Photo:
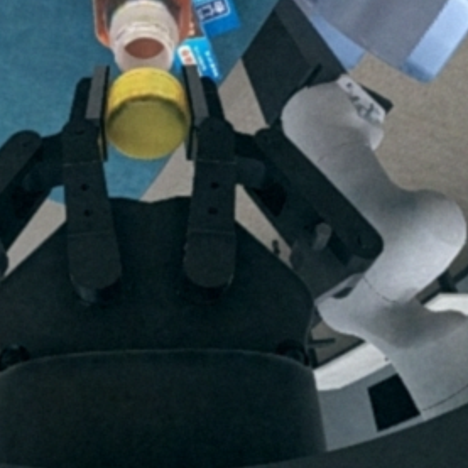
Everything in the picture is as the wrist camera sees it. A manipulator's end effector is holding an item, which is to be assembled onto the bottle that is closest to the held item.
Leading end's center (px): (146, 98)
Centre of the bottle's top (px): (144, 58)
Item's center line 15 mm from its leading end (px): (147, 121)
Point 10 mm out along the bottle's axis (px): (145, 71)
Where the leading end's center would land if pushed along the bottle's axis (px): (145, 71)
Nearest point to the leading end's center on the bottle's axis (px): (145, 84)
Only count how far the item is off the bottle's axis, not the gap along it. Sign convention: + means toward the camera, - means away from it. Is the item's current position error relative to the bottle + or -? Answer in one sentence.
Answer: The error is -.
